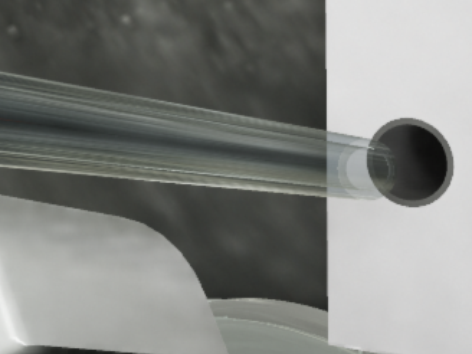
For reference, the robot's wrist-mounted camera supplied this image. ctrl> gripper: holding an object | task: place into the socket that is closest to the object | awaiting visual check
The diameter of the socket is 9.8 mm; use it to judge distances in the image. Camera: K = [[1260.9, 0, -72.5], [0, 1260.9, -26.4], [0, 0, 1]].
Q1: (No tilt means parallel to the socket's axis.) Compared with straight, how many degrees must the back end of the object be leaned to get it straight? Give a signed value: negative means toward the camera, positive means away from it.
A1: +3.1°

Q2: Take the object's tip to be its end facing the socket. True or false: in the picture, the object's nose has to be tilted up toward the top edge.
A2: True

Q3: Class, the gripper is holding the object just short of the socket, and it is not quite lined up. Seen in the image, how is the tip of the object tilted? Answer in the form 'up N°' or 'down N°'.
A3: down 5.6°

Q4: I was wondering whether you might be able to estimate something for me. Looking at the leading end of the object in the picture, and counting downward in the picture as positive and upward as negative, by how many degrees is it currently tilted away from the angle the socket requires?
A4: +5.6°
